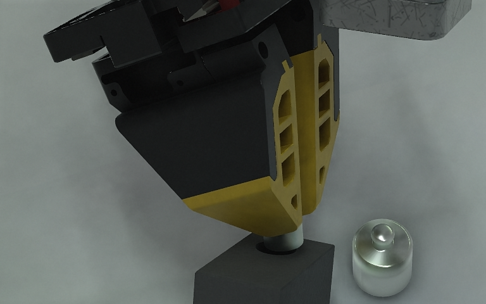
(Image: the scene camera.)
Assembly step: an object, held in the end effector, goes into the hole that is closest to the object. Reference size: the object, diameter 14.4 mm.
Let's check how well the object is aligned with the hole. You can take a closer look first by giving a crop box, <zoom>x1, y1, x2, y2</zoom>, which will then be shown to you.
<zoom>230, 190, 340, 300</zoom>
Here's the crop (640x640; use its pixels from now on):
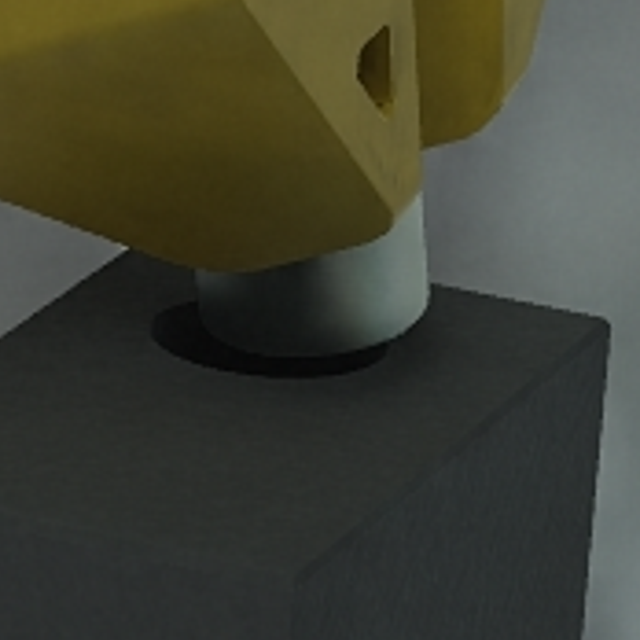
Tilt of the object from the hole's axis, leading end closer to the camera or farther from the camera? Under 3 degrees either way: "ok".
farther
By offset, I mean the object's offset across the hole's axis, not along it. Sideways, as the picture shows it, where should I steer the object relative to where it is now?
Further left
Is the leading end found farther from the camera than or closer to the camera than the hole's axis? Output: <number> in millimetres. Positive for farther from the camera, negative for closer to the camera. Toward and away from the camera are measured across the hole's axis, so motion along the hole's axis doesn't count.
-0.7
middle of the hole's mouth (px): [268, 337]
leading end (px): [315, 313]
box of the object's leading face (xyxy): [201, 267, 429, 361]
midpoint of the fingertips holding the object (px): [369, 196]
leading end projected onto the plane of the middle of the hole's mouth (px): [312, 344]
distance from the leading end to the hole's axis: 2.9 mm
